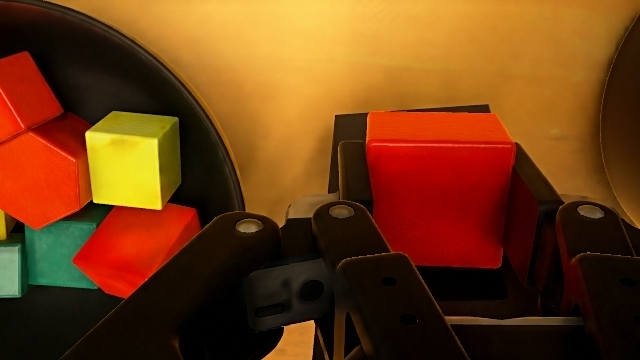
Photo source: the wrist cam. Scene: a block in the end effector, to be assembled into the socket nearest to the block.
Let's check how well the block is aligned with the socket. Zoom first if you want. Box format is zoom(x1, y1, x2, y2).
zoom(240, 30, 560, 350)
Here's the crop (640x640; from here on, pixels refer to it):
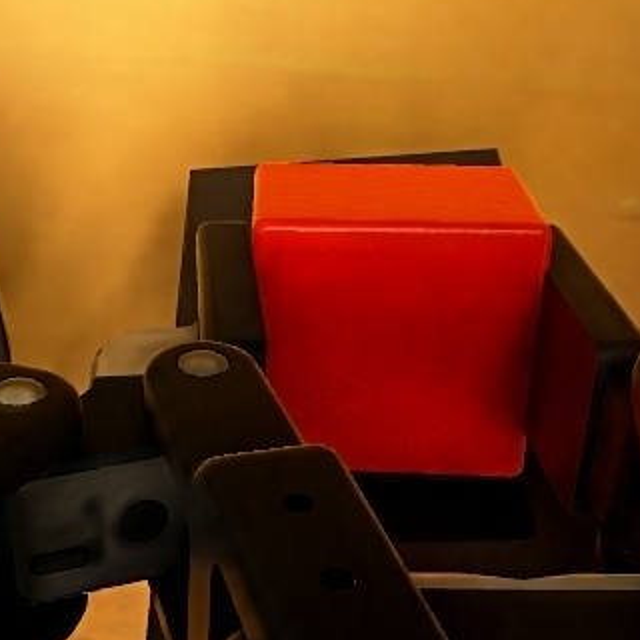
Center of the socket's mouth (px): [373, 460]
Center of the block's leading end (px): [376, 428]
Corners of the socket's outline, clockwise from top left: [233, 394], [503, 382], [538, 538], [228, 547]
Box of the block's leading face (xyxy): [246, 383, 523, 480]
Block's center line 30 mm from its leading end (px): [390, 229]
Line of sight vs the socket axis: 43°
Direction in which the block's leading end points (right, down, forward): [0.01, 0.92, 0.40]
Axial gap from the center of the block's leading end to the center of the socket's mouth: 6.8 mm
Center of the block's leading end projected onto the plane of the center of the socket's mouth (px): [376, 461]

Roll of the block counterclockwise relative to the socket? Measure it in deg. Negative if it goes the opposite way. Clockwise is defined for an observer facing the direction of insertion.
0

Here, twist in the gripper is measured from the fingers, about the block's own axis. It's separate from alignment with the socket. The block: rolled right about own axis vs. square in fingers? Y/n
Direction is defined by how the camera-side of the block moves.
No

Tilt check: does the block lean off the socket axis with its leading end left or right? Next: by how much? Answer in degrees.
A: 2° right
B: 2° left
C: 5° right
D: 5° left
D

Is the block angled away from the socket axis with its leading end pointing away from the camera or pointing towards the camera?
Towards

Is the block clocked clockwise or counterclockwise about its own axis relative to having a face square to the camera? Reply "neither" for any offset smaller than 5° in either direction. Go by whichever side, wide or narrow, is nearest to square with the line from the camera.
Counterclockwise
